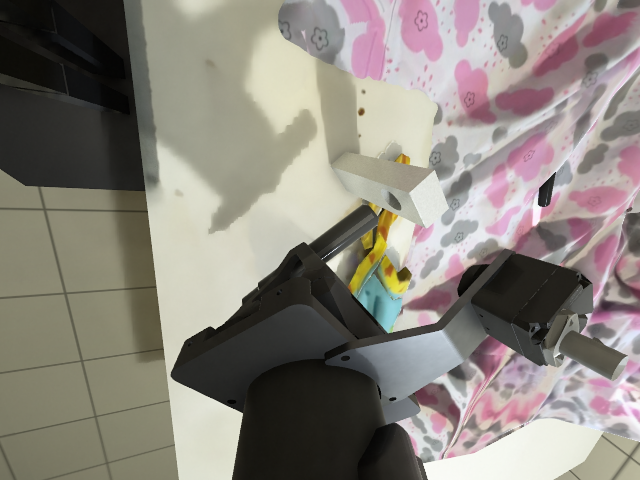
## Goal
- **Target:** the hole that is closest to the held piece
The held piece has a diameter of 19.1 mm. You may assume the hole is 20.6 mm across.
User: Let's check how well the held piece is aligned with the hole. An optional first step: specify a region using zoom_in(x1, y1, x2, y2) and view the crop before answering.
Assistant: zoom_in(320, 140, 460, 280)
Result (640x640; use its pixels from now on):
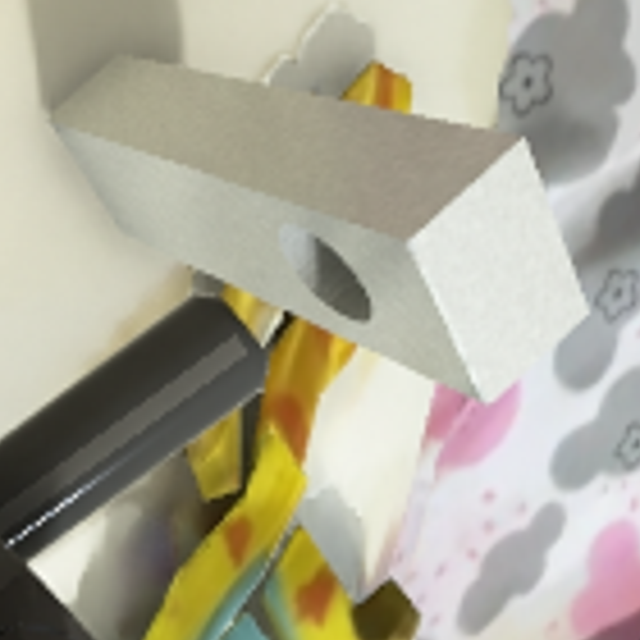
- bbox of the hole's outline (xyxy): [278, 224, 372, 322]
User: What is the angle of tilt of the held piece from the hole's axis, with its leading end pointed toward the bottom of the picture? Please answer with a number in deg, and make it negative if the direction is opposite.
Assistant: +6
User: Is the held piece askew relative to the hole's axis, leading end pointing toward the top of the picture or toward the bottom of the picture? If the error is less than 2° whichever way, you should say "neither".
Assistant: down
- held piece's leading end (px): (242, 330)
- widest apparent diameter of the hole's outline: 127 px
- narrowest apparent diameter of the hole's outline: 45 px
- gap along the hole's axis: 16.3 mm
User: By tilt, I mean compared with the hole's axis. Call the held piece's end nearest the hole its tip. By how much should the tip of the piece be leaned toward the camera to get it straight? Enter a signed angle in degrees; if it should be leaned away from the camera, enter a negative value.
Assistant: -8°
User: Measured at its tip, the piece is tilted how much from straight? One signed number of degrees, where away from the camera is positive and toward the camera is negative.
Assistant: -8°
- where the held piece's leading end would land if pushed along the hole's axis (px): (317, 262)
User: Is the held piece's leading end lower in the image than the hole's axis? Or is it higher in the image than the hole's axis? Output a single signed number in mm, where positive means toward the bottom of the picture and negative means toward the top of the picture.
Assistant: -2.1
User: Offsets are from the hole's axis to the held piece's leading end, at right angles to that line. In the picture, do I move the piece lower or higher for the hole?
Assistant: Move it lower in the picture.
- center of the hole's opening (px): (324, 274)
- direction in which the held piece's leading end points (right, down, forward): [0.80, -0.60, -0.11]
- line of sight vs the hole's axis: 70°
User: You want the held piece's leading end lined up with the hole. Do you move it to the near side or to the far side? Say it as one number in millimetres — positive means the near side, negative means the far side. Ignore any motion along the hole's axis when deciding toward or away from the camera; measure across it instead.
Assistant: -1.1
